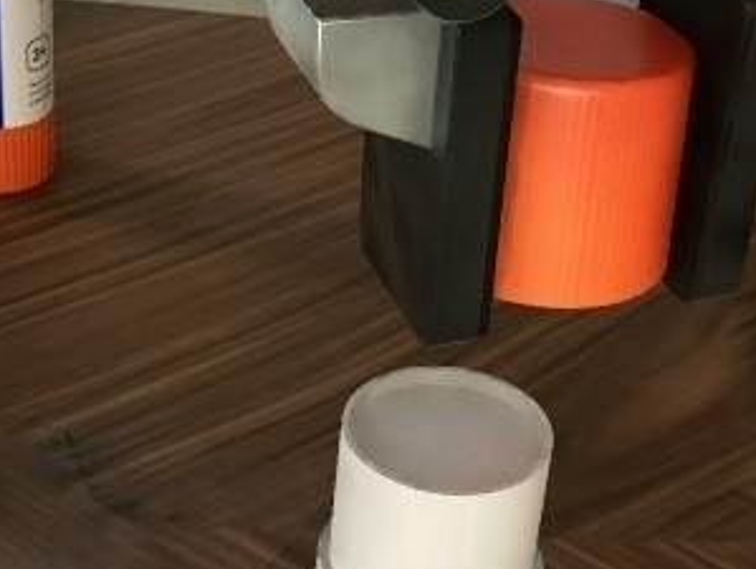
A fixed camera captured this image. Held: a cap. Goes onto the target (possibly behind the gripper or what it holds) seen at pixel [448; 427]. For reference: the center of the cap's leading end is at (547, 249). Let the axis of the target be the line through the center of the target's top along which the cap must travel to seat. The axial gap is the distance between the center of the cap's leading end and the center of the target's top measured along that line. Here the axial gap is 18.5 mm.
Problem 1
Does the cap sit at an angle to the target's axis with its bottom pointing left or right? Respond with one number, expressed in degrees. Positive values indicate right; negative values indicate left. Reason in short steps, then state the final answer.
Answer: Bottom at (547, 249)
20 mm back along its center line: (565, 82)
If it were straight, that would be at (573, 88)
The difference has a component of 8.5 px left
At about 9.49 px/mm, that's 8.5 / 9.49 = 0.9 mm
Its upper end leans asin(0.9 / 20) = 3° that way, so its bottom points right
So: 3
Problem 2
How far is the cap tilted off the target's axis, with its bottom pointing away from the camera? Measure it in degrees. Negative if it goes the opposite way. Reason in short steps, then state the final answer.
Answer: Bottom at (547, 249)
20 mm back along its center line: (565, 82)
If it were straight, that would be at (573, 88)
The difference has a component of 5.4 px away from the camera
At about 4.17 px/mm, that's 5.4 / 4.17 = 1.3 mm
Its upper end leans asin(1.3 / 20) = 4° that way, so its bottom points towards the camera
So: -4
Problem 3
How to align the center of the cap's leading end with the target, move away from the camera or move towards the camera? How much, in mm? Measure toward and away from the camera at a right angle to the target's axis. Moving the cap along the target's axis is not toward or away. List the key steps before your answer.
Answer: Bottom at (547, 249), target at (448, 427)
Gap along the axis ≈ 18.5 mm
Pushed straight on, it lands at (525, 383)
Its miss has a component of 55.4 px away from the camera
Scale that way ≈ 5.14 px/mm
Offset = 55.4 / 5.14 = 10.8 mm
So: towards, 10.8 mm
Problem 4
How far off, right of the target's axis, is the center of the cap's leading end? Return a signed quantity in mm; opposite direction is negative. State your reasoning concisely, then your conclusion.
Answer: Bottom at (547, 249), target at (448, 427)
Gap along the axis ≈ 18.5 mm
Pushed straight on, it lands at (525, 383)
Its miss has a component of 69.6 px right
Scale that way ≈ 8.73 px/mm
Offset = 69.6 / 8.73 = 8.0 mm
So: 8.0
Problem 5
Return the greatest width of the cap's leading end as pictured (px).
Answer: 240 px
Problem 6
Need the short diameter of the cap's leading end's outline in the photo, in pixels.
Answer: 110 px
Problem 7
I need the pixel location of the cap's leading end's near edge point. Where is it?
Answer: (540, 308)
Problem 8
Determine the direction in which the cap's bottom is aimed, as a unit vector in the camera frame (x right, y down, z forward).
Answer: [-0.12, 0.85, 0.52]
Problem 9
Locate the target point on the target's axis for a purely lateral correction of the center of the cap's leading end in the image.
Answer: (467, 290)
